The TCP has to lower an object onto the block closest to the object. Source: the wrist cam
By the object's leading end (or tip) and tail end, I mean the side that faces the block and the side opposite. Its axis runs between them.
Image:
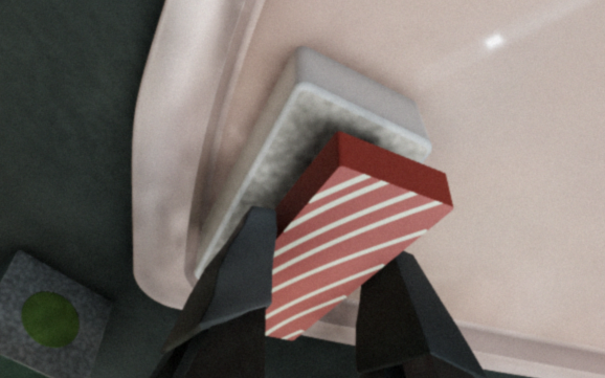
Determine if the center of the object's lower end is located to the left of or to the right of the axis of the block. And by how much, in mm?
2 mm right
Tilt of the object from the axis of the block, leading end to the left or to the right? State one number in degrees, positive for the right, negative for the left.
1
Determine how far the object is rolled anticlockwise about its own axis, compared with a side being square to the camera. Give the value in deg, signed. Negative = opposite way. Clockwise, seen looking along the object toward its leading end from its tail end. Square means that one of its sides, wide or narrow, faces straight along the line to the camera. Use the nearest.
-29
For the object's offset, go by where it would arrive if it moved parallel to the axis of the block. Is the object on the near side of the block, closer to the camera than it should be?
Yes
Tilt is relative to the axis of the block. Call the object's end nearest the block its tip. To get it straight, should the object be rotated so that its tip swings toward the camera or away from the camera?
Away from the camera
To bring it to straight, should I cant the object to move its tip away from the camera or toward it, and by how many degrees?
Tip away from the camera, 13°
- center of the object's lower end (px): [310, 241]
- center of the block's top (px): [301, 220]
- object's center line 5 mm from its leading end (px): [311, 258]
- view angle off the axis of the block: 41°
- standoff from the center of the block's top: 12 mm
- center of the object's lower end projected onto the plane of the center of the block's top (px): [309, 211]
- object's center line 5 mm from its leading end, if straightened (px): [311, 255]
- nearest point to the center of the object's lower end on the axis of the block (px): [302, 250]
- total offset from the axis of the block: 4 mm
